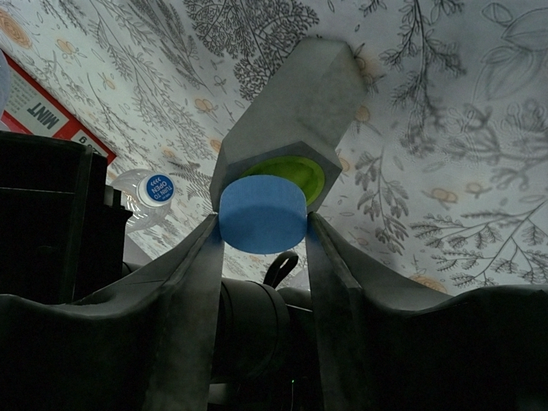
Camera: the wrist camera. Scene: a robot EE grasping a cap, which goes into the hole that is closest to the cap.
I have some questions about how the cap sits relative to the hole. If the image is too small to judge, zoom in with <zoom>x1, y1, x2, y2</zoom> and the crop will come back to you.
<zoom>120, 60, 330, 270</zoom>
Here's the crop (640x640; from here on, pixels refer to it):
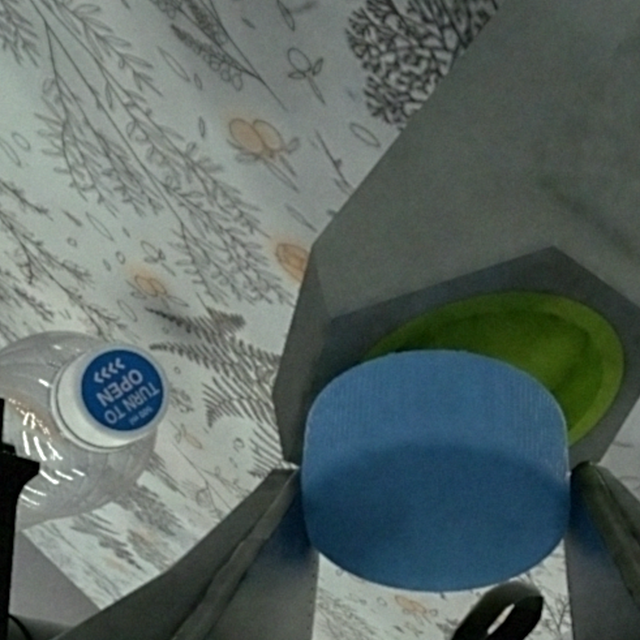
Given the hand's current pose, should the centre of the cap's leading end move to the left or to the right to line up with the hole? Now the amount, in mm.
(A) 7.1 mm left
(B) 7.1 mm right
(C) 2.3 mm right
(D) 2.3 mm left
B
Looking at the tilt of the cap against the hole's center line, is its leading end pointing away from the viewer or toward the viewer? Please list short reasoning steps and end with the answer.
Leading end at [436, 435]
10 mm back along its center line: [435, 500]
If it were straight, that would be at [454, 499]
The difference has a component of 2.6 px toward the viewer
At about 4.58 px/mm, that's 2.6 / 4.58 = 0.6 mm
Its rear end leans asin(0.6 / 10) = 3° that way, so its leading end points away from the viewer
So: away
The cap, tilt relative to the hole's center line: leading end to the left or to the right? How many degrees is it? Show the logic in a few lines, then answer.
Leading end at [436, 435]
10 mm back along its center line: [435, 500]
If it were straight, that would be at [454, 499]
The difference has a component of 18.5 px to the left
At about 8.29 px/mm, that's 18.5 / 8.29 = 2.2 mm
Its rear end leans asin(2.2 / 10) = 13° that way, so its leading end points to the right
So: 13° right
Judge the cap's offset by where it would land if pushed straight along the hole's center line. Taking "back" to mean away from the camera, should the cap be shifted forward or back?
back
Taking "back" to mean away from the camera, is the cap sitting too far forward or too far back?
too far forward
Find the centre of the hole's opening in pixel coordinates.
[481, 399]
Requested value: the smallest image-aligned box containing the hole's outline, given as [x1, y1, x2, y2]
[356, 308, 602, 476]
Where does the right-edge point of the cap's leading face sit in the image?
[565, 420]
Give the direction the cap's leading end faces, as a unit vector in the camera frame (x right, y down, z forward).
[0.00, -0.79, 0.62]
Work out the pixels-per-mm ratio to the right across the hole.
7.2
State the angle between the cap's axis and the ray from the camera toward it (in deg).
52
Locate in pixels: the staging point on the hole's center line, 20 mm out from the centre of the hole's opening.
[519, 516]
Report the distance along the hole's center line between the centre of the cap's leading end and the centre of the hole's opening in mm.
11.5 mm
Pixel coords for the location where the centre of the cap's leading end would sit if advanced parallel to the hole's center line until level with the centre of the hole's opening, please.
[417, 367]
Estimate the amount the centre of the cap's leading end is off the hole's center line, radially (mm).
12.7
